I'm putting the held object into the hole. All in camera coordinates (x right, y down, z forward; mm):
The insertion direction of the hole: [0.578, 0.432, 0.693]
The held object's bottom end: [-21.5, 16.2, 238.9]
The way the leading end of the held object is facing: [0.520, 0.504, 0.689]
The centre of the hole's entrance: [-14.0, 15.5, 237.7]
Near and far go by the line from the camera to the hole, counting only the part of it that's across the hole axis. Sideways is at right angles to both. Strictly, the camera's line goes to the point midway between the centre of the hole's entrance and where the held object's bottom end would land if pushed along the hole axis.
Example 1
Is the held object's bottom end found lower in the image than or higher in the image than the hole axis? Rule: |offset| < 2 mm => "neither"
lower

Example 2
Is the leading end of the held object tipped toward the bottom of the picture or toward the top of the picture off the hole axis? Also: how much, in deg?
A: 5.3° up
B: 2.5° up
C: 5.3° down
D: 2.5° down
C

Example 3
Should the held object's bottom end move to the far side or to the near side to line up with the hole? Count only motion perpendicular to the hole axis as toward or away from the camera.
near side

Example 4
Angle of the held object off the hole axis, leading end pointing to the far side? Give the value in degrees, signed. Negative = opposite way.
+0.7
